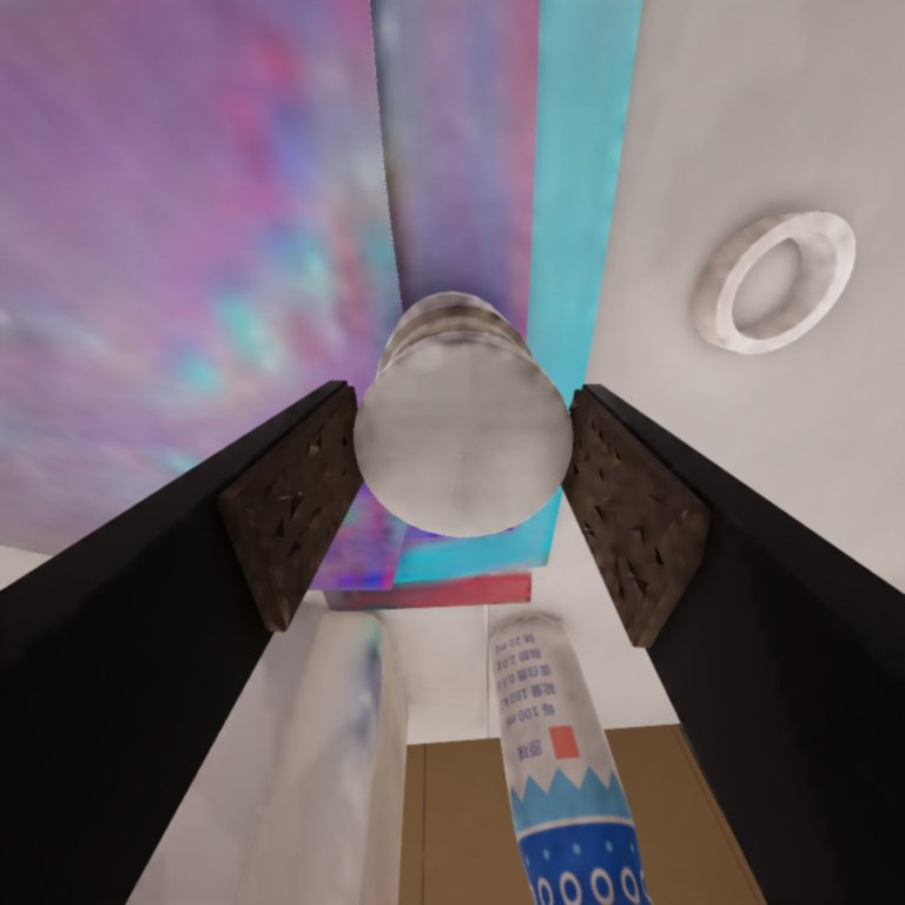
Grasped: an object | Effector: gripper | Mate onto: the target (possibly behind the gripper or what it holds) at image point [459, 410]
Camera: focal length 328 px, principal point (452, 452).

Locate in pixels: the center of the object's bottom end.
(462, 428)
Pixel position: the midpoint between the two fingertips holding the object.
(462, 435)
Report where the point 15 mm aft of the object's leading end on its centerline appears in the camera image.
(461, 455)
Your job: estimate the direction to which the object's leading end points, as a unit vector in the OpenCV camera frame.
[0.04, -0.47, 0.88]
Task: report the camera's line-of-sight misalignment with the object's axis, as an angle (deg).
24°
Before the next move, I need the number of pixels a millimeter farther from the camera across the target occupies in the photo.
3.3
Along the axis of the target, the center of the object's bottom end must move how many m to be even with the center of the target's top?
0.0067 m
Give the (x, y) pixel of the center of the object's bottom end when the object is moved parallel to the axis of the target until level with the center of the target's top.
(460, 417)
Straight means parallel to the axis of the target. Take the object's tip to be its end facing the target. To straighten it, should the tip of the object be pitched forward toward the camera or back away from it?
The tip should be pitched forward toward the camera.
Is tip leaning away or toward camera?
away
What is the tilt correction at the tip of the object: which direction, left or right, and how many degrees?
Left, 4°
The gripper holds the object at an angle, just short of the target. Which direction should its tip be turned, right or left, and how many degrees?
Left, 4 degrees
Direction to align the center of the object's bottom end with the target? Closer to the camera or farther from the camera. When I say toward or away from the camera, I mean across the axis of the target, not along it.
closer
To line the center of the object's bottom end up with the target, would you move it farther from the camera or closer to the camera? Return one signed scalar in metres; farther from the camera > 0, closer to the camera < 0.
-0.0022
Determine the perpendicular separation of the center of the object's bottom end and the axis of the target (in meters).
0.0022 m
